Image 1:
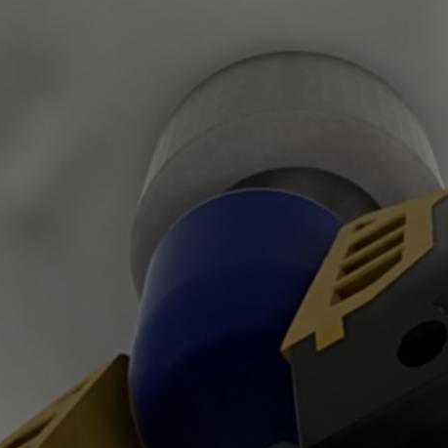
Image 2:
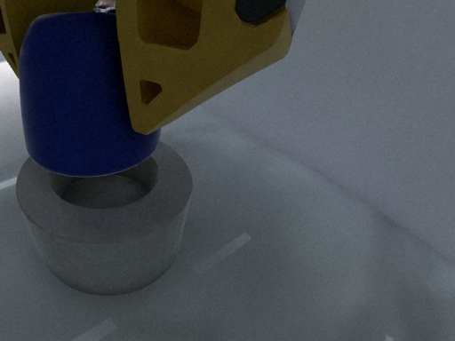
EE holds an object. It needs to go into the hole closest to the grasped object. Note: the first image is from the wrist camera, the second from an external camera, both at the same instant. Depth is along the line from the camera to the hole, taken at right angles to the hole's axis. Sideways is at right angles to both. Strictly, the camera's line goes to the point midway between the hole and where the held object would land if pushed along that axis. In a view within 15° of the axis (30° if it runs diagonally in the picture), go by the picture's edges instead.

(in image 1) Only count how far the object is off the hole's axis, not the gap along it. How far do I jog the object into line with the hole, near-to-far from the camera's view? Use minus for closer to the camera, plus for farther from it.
+5 mm
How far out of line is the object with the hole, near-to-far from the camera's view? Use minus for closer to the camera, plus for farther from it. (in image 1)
-5 mm
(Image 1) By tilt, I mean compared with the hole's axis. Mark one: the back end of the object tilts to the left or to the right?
right
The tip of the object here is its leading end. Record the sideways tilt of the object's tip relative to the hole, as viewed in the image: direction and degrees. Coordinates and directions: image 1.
Left, 2°
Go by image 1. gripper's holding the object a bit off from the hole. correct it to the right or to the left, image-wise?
to the right
